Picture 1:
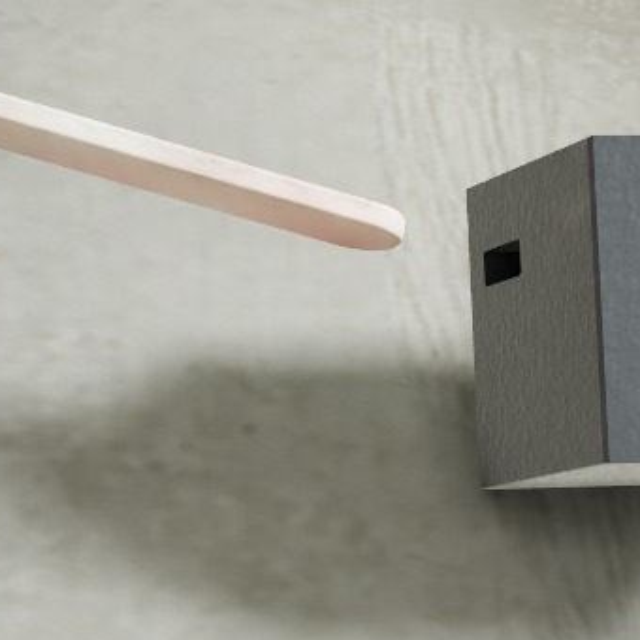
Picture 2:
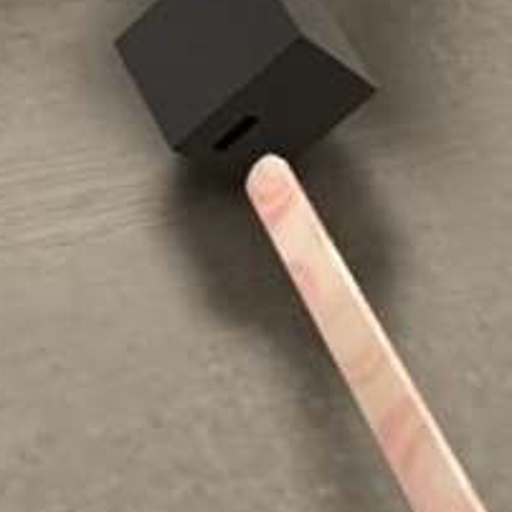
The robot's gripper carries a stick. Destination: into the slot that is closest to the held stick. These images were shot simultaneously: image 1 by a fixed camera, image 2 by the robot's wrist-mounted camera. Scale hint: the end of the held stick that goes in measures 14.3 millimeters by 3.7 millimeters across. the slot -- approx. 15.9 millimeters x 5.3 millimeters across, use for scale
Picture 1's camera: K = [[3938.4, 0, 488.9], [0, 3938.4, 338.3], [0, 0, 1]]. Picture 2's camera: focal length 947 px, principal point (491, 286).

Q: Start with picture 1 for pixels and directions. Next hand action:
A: Swing the stick's tail end 15° down in the image and 3° farther from the camera, pivoting on its leading end. Roll it 5° clockwise, as seen from its tail end. Move the stick 4.1 mm down in the image and 2.9 mm farther from the camera. Then guide it straight in.
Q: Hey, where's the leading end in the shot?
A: (398, 236)
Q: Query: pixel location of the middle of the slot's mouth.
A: (502, 263)
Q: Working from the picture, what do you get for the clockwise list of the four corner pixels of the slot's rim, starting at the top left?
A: (483, 252), (519, 238), (521, 274), (485, 287)
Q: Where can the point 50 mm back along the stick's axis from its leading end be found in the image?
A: (78, 144)
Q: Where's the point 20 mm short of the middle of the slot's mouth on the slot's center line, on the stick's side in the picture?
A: (372, 264)
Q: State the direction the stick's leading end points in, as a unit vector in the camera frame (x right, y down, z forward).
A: [0.89, 0.25, 0.38]
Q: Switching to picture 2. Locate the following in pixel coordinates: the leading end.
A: (260, 165)
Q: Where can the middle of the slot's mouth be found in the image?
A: (235, 133)
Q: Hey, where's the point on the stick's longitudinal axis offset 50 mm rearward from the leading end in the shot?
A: (322, 280)
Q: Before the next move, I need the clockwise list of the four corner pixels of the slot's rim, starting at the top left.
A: (211, 147), (249, 114), (259, 120), (221, 152)
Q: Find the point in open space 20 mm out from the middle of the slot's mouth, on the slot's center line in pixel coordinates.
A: (263, 183)
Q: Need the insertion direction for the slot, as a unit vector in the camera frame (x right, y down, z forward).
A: [-0.51, -0.79, 0.33]
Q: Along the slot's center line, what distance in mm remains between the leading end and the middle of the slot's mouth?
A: 16.9 mm
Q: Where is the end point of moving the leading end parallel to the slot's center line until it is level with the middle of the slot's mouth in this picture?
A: (235, 123)
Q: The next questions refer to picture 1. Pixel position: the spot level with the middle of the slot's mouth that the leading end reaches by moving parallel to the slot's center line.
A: (508, 235)
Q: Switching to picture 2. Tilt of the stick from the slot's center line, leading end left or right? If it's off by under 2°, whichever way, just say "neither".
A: neither
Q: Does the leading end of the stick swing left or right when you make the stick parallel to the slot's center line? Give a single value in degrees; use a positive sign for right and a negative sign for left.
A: -1
